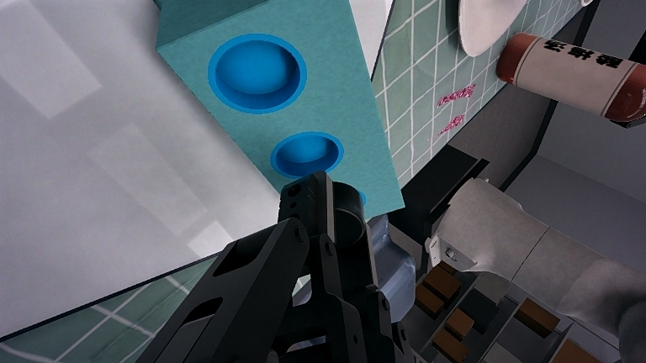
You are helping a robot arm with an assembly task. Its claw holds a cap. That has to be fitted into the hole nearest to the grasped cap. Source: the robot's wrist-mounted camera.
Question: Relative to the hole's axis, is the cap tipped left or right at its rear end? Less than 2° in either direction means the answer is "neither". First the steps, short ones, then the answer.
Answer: Leading end at [330, 204]
10 mm back along its center line: [331, 220]
If it were straight, that would be at [334, 222]
The difference has a component of 2.7 px left
At about 2.16 px/mm, that's 2.7 / 2.16 = 1.2 mm
Its rear end leans asin(1.2 / 10) = 7° that way, so its leading end points right
=> Left

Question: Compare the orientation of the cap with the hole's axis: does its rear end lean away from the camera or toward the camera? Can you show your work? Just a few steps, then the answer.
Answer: If it were straight, the cap would be seen about 59° from end-on
It's seen about 48° from end-on
Its rear end leans 59 - 48 = 11° toward the camera, so its leading end points away from the camera
=> Toward
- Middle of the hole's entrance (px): [307, 157]
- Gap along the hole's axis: 30.8 mm
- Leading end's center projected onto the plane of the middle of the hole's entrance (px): [320, 155]
